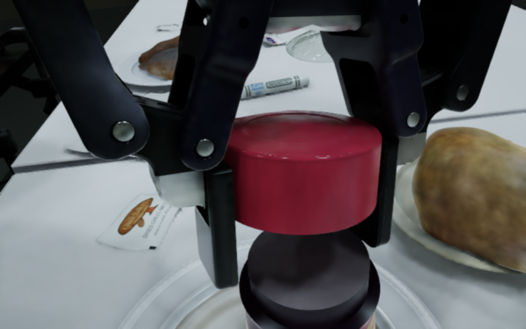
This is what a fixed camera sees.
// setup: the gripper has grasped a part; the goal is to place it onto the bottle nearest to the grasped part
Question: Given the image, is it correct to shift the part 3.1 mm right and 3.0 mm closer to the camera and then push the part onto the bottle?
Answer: Not yet. Tilt the part's back end 4 degrees left and 14 degrees closer to the camera, pivoting on its bottom. Then make that move, and slide it straight on.

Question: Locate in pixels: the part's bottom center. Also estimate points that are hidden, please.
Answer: (295, 194)

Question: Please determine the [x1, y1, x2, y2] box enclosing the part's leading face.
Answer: [216, 166, 375, 235]

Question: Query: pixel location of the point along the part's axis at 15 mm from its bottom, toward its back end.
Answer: (296, 149)

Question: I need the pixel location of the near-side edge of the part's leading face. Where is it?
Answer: (297, 235)

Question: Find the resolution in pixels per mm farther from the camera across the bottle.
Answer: 2.2

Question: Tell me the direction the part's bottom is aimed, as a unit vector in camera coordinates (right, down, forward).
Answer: [0.01, 0.93, 0.36]

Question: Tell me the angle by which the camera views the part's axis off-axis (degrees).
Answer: 65

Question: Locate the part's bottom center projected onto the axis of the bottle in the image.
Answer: (305, 200)

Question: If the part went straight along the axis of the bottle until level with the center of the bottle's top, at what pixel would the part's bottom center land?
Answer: (298, 251)

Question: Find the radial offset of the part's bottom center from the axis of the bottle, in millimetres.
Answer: 4.3
